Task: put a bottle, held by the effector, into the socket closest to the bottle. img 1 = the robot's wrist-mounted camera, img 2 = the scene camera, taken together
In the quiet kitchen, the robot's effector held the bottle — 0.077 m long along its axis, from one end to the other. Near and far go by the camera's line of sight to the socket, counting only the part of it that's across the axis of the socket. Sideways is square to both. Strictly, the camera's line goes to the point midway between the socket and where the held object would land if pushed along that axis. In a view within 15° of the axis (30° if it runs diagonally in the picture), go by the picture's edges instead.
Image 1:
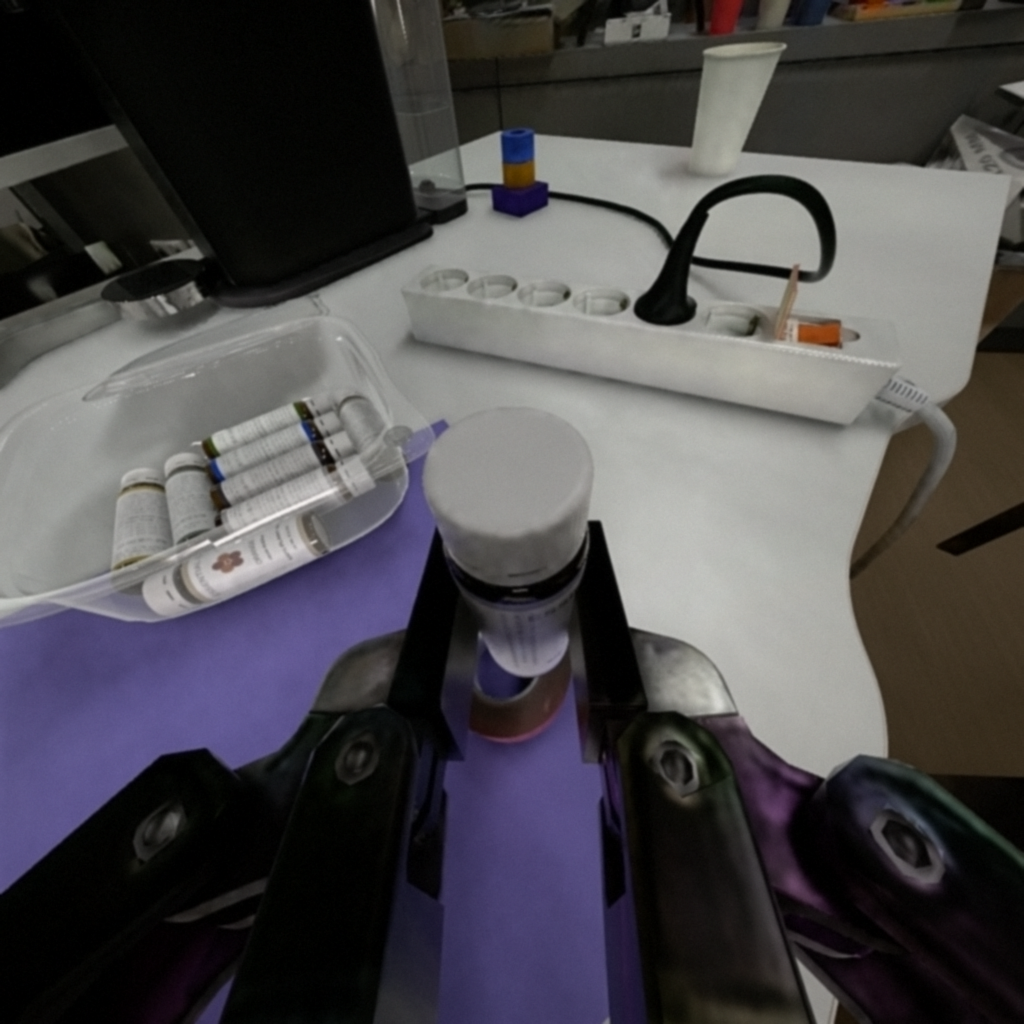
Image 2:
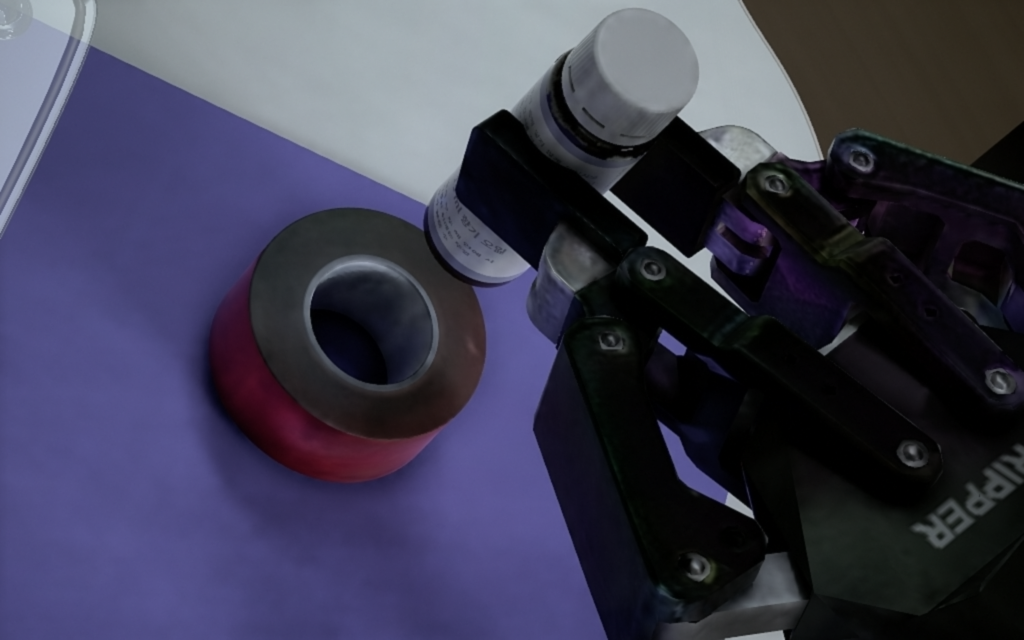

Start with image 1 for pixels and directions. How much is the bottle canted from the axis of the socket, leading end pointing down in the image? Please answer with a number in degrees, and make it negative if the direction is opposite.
-0.2

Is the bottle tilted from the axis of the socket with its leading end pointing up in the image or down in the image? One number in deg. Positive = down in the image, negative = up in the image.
-0.2

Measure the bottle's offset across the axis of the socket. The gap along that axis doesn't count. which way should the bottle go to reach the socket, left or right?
left

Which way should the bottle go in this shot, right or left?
It should go left.

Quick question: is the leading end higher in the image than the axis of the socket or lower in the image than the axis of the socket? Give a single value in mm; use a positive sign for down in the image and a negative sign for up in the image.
+1.2

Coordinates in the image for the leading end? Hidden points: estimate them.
(527, 636)

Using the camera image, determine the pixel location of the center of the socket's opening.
(503, 658)

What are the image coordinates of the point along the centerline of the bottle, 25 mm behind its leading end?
(524, 607)

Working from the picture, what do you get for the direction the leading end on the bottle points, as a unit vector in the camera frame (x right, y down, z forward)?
[0.07, 0.56, 0.82]

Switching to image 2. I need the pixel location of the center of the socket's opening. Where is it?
(372, 322)

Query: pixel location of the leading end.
(475, 236)

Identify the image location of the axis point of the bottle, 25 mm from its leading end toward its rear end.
(527, 182)

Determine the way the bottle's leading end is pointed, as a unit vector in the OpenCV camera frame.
[-0.41, 0.39, 0.83]

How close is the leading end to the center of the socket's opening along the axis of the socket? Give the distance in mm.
33.1 mm

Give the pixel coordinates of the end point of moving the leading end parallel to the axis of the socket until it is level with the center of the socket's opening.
(410, 303)

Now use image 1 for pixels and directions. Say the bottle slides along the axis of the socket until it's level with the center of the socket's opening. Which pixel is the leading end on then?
(530, 661)

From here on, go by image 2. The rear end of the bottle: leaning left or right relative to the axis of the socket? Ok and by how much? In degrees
0.2° right
